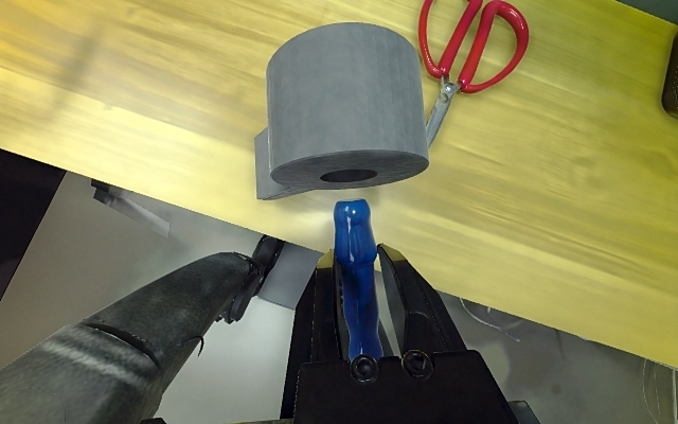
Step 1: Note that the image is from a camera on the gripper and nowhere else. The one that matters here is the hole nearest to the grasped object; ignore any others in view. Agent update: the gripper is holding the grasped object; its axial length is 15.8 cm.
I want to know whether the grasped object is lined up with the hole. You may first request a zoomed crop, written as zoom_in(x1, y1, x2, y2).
zoom_in(220, 140, 450, 370)
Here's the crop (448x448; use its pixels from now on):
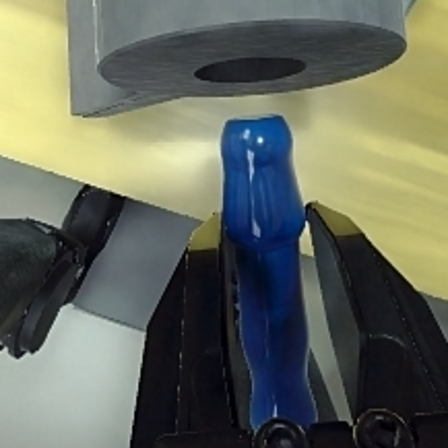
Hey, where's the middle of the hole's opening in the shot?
(250, 71)
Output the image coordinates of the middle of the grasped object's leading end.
(253, 116)
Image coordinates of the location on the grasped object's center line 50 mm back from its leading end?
(271, 302)
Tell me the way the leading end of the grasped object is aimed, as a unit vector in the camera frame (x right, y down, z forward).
[-0.10, -0.99, -0.14]
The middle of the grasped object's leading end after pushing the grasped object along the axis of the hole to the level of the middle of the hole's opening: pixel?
(250, 74)
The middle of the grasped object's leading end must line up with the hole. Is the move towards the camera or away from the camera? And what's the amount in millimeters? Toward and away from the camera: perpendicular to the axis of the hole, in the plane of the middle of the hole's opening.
Unclear from this view: probably between 8.0 mm towards and 2.0 mm away. I'd look again from closer, or from another side.
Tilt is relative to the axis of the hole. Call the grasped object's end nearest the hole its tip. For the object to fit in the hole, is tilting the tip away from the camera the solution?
Yes
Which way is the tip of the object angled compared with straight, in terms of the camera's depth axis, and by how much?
Toward the camera, 12.3°
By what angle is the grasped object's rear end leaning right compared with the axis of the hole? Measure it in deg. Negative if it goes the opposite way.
1.4
